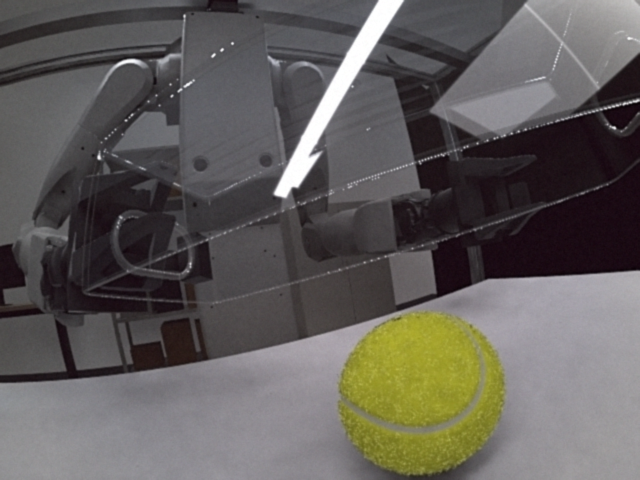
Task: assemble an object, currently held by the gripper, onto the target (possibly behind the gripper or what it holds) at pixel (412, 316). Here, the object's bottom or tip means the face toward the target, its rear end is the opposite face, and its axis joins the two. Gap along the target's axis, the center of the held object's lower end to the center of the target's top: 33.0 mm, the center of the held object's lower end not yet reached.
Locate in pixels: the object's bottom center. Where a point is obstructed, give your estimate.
(400, 228)
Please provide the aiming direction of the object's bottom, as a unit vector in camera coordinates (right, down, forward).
[0.20, 0.94, -0.28]
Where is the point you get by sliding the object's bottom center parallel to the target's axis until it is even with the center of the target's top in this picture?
(413, 319)
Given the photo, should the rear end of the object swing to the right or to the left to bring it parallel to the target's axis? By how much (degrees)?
right, 6 degrees
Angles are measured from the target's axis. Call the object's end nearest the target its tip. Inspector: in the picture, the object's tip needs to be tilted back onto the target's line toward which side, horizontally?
Left
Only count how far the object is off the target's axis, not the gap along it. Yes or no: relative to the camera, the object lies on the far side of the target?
No
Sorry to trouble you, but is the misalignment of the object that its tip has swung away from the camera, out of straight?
No
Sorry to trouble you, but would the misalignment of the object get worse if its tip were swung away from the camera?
No
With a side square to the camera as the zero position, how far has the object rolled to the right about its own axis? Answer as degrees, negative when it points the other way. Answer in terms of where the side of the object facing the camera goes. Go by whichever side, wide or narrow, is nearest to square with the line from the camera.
-3
